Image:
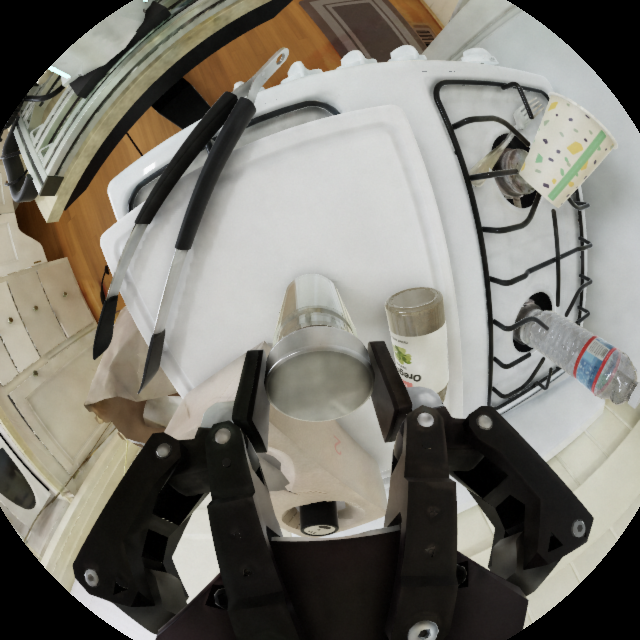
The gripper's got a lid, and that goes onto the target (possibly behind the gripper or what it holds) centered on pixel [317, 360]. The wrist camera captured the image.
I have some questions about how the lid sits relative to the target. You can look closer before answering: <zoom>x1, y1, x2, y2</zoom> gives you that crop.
<zoom>250, 290, 400, 440</zoom>
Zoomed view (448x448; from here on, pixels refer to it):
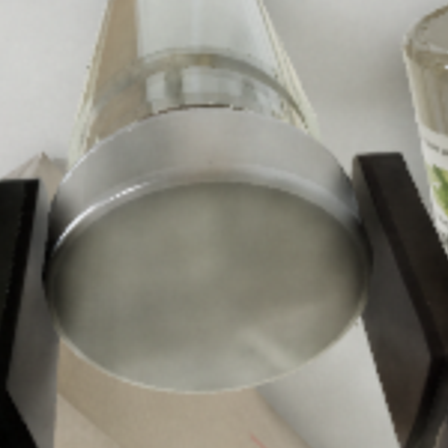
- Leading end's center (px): (203, 234)
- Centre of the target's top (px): (200, 211)
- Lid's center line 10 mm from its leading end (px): (208, 285)
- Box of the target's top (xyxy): [71, 92, 326, 310]
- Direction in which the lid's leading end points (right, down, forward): [-0.07, -0.54, 0.84]
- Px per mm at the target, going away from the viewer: 5.6
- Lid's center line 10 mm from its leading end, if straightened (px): (207, 275)
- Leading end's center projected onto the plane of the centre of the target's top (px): (201, 211)
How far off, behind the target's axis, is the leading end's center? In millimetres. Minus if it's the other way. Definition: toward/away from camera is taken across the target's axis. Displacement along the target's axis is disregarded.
0.1
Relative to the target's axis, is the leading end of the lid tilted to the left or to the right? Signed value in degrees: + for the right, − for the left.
-0.2
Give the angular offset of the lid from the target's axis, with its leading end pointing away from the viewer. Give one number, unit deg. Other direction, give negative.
-10.6
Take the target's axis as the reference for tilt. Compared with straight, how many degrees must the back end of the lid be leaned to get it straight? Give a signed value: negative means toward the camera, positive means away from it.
-10.6°
